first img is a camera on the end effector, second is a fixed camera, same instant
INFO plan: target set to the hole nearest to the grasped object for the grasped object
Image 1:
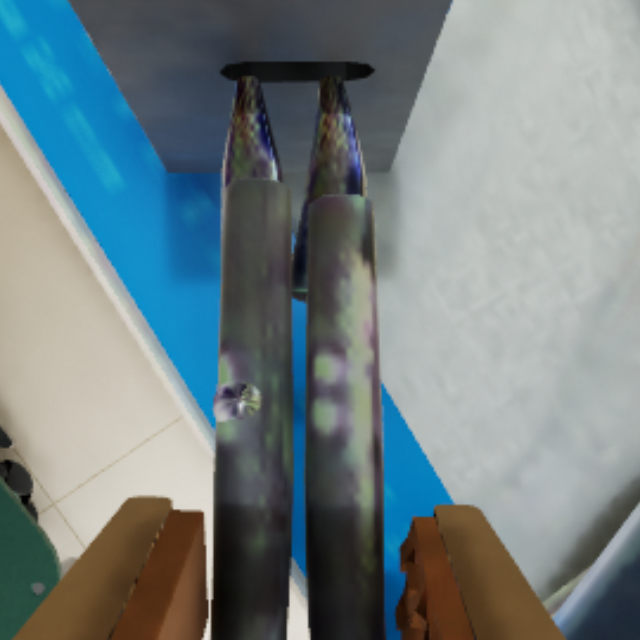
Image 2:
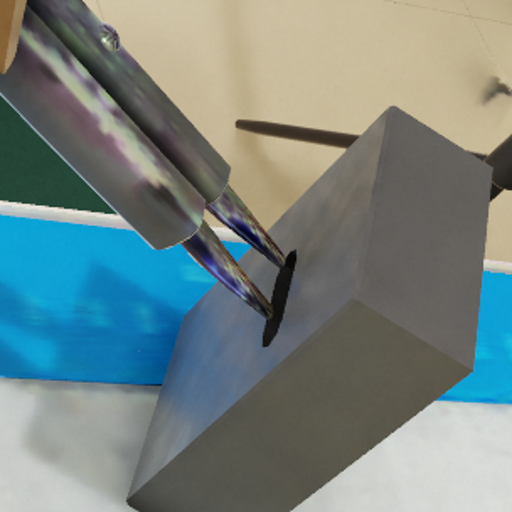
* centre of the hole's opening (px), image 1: (297, 72)
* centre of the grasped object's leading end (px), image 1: (289, 77)
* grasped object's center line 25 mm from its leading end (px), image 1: (290, 268)
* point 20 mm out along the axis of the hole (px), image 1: (298, 244)
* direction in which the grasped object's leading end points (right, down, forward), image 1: [-0.01, -0.97, 0.23]
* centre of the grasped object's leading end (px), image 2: (277, 288)
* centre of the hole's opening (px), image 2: (279, 297)
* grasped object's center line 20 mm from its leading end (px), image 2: (184, 189)
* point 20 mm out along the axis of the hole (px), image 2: (155, 221)
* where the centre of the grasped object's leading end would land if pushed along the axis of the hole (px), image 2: (282, 291)
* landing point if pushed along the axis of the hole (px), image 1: (289, 70)
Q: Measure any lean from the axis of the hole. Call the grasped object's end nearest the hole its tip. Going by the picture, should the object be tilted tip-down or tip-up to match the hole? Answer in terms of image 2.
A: tip-up
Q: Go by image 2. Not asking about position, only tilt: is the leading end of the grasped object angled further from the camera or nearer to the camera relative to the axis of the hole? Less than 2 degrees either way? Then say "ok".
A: further
